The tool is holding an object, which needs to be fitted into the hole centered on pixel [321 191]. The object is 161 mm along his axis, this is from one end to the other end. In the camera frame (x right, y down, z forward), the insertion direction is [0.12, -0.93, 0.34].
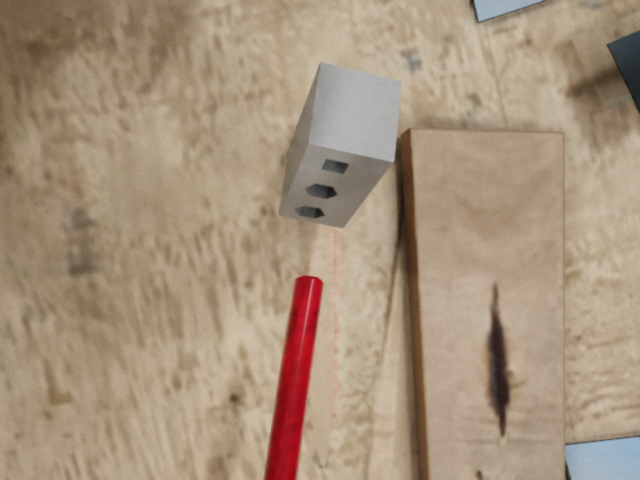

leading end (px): (309, 277)
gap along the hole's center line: 34 mm
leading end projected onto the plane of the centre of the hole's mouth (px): (322, 179)

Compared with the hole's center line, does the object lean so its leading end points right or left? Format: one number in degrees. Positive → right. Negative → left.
1

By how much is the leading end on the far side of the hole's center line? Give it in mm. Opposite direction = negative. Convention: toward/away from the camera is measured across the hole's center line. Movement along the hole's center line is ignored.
-9

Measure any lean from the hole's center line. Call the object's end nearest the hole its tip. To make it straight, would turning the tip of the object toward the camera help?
No

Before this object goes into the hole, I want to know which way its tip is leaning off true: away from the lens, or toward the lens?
Toward the lens
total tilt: 6°
